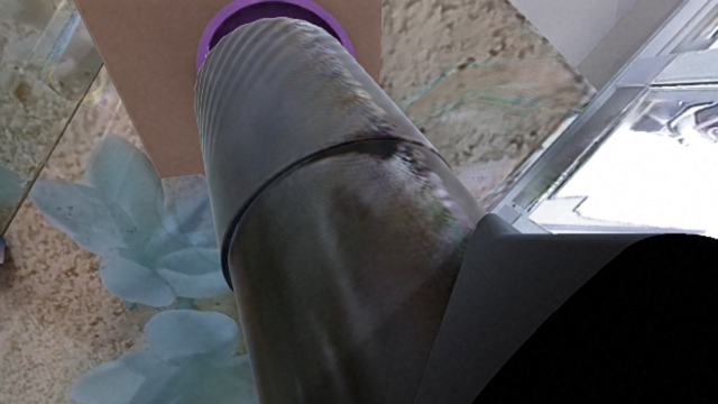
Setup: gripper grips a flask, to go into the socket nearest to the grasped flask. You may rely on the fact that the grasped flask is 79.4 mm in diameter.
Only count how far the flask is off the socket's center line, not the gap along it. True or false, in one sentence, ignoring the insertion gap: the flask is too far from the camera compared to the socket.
False, it is not too far from the camera.
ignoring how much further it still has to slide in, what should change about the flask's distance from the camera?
make it farther
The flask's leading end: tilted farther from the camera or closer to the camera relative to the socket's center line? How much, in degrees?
0.6 degrees closer
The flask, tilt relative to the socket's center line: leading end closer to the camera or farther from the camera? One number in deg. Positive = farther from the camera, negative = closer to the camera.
-0.6
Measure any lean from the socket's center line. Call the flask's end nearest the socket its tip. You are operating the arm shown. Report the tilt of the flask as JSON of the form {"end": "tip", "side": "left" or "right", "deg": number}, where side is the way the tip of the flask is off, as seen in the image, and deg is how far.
{"end": "tip", "side": "left", "deg": 10.3}
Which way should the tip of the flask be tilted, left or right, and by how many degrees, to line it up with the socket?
Right, 10.3 degrees
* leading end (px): [283, 104]
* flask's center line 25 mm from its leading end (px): [295, 130]
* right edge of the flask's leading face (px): [358, 94]
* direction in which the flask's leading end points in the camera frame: [-0.37, -0.64, 0.67]
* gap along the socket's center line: 39 mm
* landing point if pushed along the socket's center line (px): [279, 72]
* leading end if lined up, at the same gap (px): [284, 111]
